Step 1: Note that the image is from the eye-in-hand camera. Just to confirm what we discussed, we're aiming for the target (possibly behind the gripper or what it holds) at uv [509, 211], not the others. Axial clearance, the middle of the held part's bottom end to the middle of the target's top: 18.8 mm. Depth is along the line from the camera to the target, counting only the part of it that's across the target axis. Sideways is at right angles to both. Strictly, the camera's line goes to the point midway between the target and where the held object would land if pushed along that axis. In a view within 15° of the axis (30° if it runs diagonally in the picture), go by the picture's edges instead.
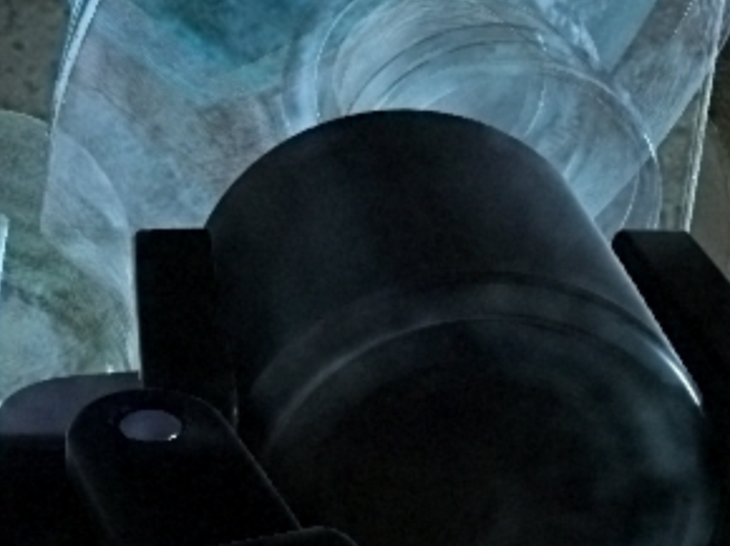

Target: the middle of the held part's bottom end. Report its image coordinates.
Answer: [394, 301]
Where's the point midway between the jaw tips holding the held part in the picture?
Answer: [398, 309]
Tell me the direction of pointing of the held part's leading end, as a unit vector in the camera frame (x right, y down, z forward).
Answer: [-0.04, -0.38, 0.92]
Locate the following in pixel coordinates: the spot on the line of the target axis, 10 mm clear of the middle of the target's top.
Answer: [530, 244]
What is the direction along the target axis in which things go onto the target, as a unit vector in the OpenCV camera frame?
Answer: [-0.04, -0.39, 0.92]
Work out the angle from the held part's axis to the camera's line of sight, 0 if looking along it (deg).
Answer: 25.4°
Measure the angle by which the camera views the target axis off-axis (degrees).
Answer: 24.6°
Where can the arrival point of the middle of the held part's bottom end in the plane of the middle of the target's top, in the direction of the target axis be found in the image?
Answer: [368, 233]
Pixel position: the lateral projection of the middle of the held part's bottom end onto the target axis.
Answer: [549, 277]
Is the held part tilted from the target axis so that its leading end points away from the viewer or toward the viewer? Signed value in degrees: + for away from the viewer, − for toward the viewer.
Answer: 0.1
